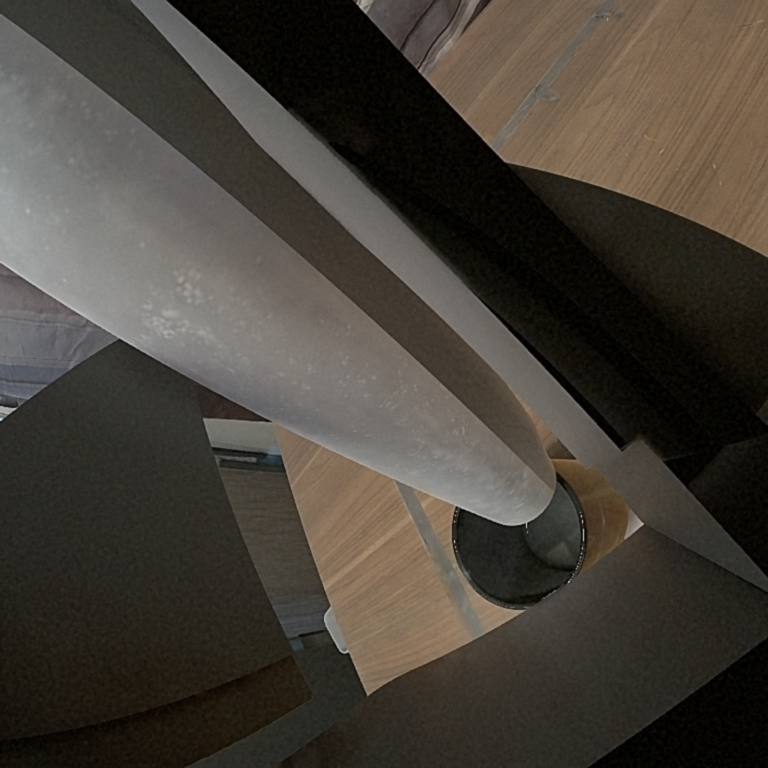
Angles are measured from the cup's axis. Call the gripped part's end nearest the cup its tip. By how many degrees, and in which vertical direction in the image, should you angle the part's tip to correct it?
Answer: 12° up

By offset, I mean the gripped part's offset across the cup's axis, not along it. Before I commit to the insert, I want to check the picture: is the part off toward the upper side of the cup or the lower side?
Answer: It's off toward the upper side in the picture.

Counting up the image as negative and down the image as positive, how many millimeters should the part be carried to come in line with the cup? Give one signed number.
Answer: +29.0 mm

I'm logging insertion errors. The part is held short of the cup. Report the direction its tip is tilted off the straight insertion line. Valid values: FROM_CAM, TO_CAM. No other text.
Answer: FROM_CAM

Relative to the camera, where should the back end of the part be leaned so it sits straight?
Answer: Away from the camera

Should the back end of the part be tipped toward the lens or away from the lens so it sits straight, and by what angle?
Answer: Away from the lens, 14°

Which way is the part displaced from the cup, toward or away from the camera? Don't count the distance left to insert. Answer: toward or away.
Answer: toward

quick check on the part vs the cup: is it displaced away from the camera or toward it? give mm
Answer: toward the camera, 15.2 mm

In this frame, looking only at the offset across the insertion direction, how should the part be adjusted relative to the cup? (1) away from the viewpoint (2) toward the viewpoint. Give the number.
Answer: 1
